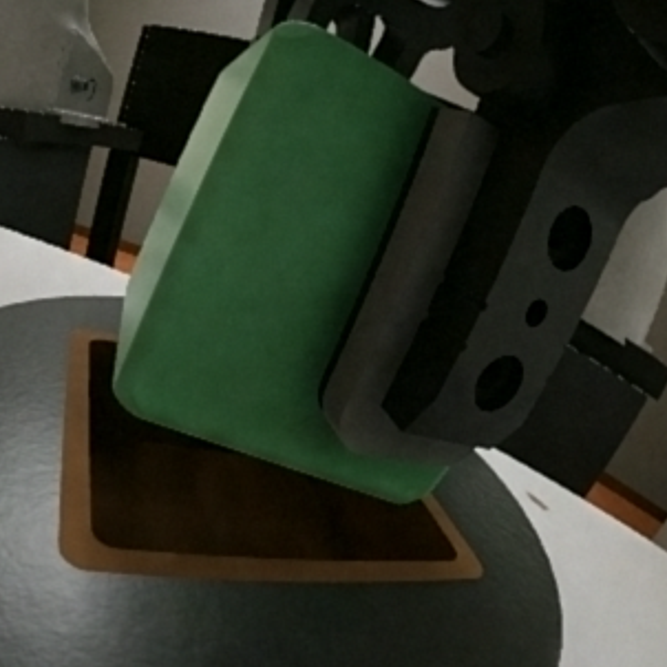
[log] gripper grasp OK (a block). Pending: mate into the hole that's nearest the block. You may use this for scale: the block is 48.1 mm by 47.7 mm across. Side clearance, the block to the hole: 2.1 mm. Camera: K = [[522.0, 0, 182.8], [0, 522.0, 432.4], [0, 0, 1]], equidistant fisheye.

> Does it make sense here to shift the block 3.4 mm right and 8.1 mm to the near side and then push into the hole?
Not yet. Swing the block's rear end 7 degrees left and 4 degrees to the near side, pivoting on its bottom. Turn it 6 degrees counterclockwise, as seen from its rear end. Then make that move, and slide it straight in.
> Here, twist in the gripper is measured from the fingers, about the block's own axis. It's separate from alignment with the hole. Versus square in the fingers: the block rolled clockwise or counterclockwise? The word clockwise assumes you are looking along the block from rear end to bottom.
clockwise
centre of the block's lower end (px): [253, 387]
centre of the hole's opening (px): [257, 435]
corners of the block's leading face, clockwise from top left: [123, 293], [328, 374], [417, 516], [106, 414]
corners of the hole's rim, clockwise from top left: [88, 337], [334, 382], [463, 561], [91, 546]
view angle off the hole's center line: 61 degrees
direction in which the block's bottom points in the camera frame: [-0.40, 0.79, 0.47]
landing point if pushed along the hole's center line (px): [246, 406]
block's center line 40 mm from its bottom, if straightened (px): [337, 151]
